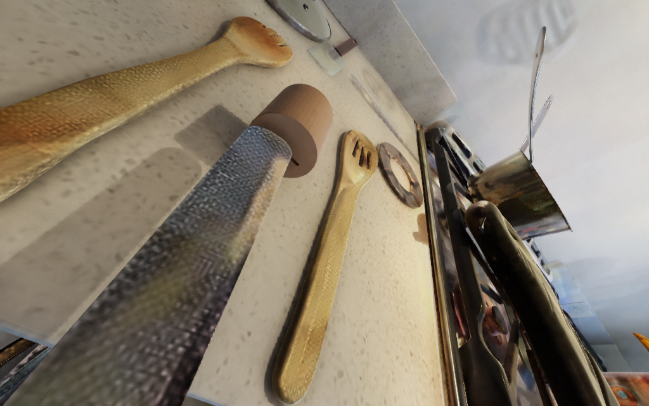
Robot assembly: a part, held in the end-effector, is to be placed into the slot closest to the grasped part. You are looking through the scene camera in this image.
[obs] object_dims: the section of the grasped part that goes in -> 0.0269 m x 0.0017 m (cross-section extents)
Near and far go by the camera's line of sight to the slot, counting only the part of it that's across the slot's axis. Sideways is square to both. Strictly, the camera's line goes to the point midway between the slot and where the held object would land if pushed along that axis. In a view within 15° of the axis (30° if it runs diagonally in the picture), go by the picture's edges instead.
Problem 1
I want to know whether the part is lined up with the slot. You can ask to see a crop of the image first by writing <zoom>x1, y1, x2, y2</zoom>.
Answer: <zoom>100, 20, 370, 290</zoom>
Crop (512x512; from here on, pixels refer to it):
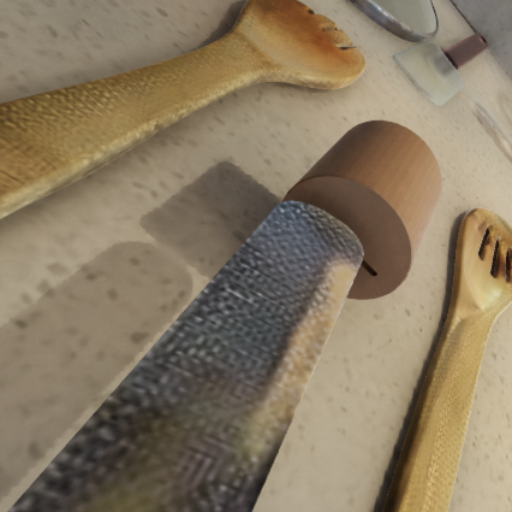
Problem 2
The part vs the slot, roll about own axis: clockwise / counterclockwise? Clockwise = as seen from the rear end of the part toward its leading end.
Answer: counterclockwise
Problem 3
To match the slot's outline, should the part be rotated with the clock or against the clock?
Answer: with
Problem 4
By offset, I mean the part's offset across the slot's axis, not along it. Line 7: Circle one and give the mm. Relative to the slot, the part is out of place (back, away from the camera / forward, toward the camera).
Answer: Forward, toward the camera, 7.9 mm
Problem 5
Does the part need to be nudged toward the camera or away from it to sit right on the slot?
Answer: Away from it
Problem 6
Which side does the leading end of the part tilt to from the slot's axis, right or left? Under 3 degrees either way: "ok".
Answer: left
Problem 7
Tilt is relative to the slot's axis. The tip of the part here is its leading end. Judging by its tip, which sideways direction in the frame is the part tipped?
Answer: Left
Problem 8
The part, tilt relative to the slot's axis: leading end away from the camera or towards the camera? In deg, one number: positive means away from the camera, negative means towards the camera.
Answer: 5
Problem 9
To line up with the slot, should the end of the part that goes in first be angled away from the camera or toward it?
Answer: toward
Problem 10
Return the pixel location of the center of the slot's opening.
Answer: (344, 244)
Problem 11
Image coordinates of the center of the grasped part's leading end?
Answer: (330, 215)
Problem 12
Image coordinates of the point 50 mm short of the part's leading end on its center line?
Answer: (266, 329)
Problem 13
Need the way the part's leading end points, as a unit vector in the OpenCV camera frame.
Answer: [0.11, -0.68, 0.72]
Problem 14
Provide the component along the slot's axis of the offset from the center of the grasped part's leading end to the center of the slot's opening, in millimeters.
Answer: 3.4 mm
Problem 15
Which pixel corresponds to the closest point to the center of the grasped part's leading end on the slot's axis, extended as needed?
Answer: (340, 250)
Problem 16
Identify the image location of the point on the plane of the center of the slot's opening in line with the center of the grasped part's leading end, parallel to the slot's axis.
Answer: (334, 210)
